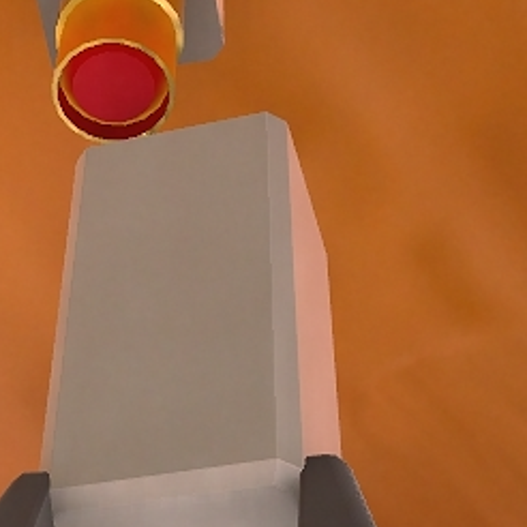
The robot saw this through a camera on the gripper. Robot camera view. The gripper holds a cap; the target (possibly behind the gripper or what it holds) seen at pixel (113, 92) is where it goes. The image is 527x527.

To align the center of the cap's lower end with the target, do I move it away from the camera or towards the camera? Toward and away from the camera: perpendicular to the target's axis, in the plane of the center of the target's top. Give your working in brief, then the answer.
Leading end at (203, 210), target at (113, 92)
Gap along the axis ≈ 12.7 mm
Pushed straight on, it lands at (204, 143)
Its miss has a component of 45.3 px away from the camera
Scale that way ≈ 7.92 px/mm
Offset = 45.3 / 7.92 = 5.7 mm
Final answer: Towards

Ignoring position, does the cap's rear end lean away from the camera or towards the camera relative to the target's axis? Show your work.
Leading end at (203, 210)
30 mm back along its center line: (198, 439)
If it were straight, that would be at (200, 411)
The difference has a component of 29.3 px away from the camera
At about 8.78 px/mm, that's 29.3 / 8.78 = 3.3 mm
Its rear end leans asin(3.3 / 30) = 6° that way, so its leading end points towards the camera
Final answer: Away

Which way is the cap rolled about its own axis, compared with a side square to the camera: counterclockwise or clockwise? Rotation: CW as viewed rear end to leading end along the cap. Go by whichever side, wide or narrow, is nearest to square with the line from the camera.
Counterclockwise
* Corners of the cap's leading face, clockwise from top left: (70, 150), (282, 108), (330, 267), (131, 301)
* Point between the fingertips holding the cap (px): (189, 518)
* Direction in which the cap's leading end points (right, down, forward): [0.10, -0.61, 0.79]
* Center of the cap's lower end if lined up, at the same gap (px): (105, 156)
